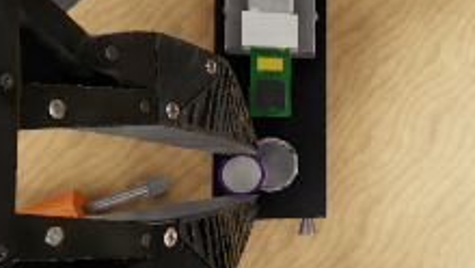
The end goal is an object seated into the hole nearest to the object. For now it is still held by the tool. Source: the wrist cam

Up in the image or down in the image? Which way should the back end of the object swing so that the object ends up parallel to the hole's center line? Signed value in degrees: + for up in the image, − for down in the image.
-1.1

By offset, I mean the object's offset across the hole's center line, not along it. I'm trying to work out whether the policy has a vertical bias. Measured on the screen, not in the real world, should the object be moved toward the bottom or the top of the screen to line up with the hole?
Top

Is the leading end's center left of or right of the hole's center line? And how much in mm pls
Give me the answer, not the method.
10.5 mm left

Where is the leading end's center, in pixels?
[244, 174]

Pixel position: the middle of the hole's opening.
[270, 164]

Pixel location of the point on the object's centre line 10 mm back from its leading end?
[241, 174]

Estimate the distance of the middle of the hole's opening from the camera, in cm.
22.1 cm

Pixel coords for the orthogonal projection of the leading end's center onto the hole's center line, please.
[270, 164]

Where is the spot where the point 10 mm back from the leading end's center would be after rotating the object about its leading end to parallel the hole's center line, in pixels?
[241, 174]

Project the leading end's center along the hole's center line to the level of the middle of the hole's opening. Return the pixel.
[244, 174]
